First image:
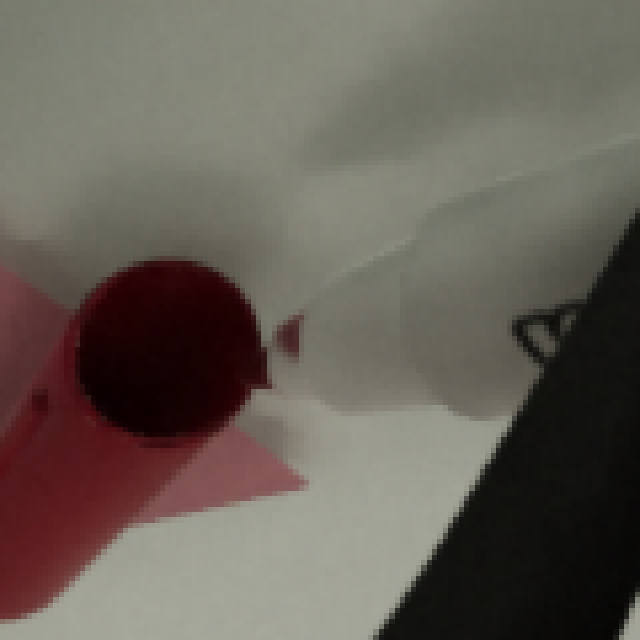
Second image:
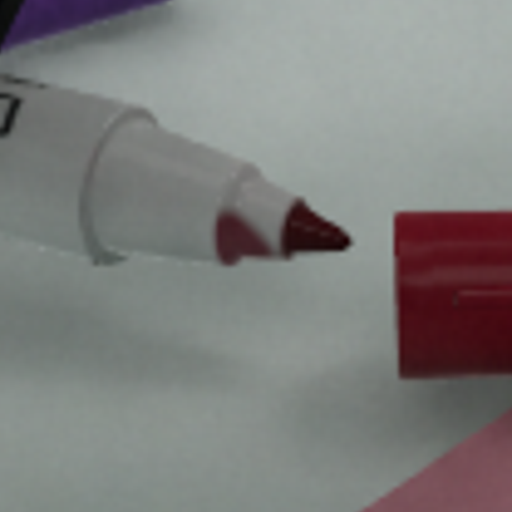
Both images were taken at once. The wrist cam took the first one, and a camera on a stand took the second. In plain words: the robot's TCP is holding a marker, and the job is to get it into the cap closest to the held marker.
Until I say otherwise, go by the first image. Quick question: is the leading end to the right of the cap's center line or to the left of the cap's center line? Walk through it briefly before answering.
Leading end at (239, 376), cap at (167, 349)
Gap along the axis ≈ 3.9 mm
Pushed straight in, it lands at (222, 396)
Its miss has a component of 67.0 px to the right
Scale that way ≈ 12.43 px/mm
Offset = 67.0 / 12.43 = 5.4 mm
Answer: Right
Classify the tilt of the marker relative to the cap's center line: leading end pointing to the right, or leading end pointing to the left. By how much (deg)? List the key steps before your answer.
Leading end at (239, 376)
30 mm back along its center line: (528, 289)
If it were straight, that would be at (391, 204)
The difference has a component of 164.6 px to the right
At about 13.34 px/mm, that's 164.6 / 13.34 = 12.3 mm
Its rear end leans asin(12.3 / 30) = 24° that way, so its leading end points to the left
Answer: Left, 24°
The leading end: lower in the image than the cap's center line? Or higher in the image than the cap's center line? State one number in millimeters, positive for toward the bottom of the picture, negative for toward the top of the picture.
2.4
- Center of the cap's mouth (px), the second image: (396, 296)
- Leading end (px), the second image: (353, 244)
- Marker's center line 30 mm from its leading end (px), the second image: (84, 175)
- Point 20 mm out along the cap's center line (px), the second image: (180, 302)
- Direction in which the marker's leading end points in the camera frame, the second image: [0.90, 0.26, -0.35]
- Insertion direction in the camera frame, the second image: [1.00, -0.02, -0.06]
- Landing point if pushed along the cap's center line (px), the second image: (395, 243)
